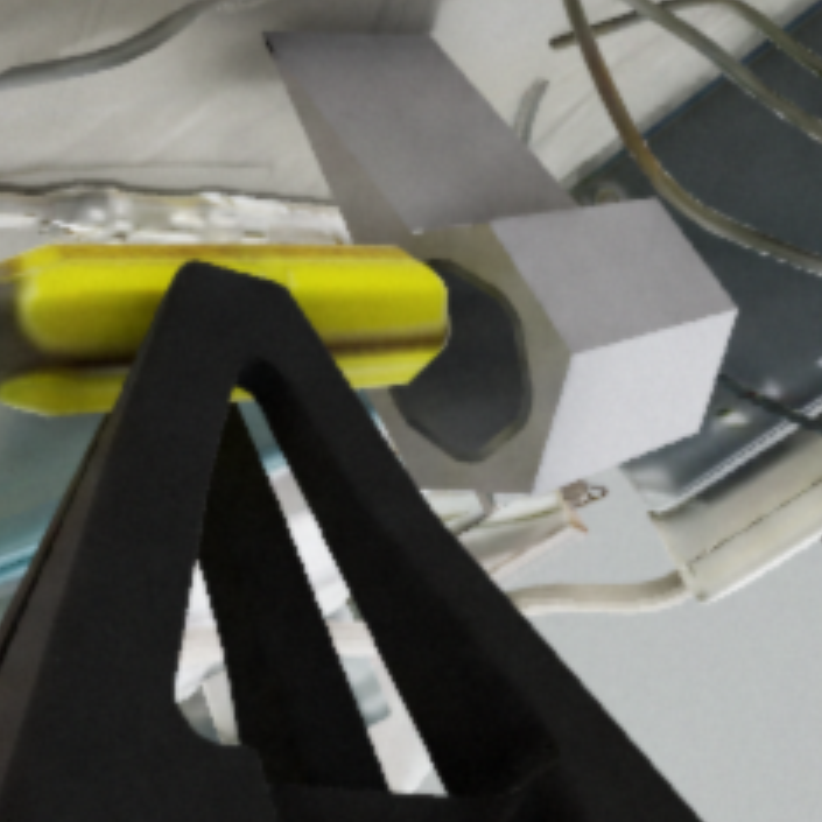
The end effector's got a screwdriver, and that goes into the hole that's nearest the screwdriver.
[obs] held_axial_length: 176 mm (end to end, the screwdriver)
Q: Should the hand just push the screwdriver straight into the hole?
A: No. Tilt the screwdriver's tail end 8 deg down in the image and 4 deg closer to the camera, pivoting on its leading end. Move the screwdriver 6.9 mm down in the image. Then guide it straight in.
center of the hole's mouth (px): (451, 358)
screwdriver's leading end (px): (425, 314)
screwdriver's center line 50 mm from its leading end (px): (122, 320)
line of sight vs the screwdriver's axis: 47 deg
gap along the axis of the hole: 3.3 mm
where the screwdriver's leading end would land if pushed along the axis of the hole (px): (440, 311)
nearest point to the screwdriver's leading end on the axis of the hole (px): (436, 362)
